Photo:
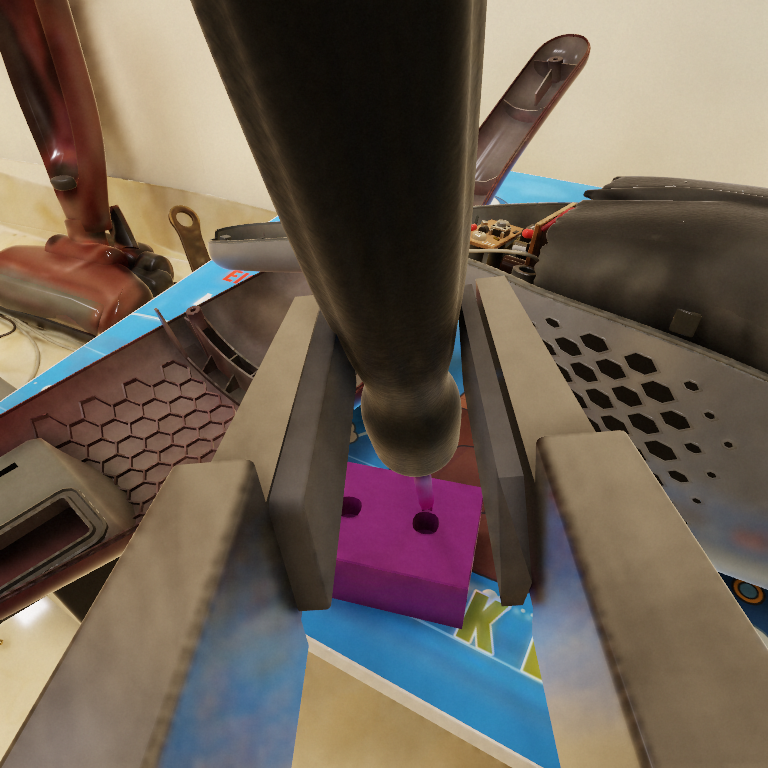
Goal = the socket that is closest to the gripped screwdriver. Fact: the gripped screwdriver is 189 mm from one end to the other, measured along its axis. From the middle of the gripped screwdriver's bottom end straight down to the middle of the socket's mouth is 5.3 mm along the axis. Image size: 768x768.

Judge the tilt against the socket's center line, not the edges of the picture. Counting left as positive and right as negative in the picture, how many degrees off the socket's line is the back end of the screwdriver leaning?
3°

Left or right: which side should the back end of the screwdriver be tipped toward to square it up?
Right

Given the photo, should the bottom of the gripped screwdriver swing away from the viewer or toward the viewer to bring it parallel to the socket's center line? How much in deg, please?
toward, 25 degrees

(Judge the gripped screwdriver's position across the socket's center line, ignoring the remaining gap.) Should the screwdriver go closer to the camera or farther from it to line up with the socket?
Closer

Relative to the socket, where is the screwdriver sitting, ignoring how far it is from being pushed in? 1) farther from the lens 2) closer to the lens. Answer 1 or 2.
1

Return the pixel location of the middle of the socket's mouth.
[425, 522]

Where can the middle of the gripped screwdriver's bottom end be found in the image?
[427, 508]

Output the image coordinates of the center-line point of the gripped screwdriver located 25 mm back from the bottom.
[424, 490]

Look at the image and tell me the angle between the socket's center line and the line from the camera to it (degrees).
35 degrees

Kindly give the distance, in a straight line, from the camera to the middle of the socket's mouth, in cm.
20.3 cm

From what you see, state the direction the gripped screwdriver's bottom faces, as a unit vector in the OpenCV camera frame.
[0.10, 0.40, 0.91]
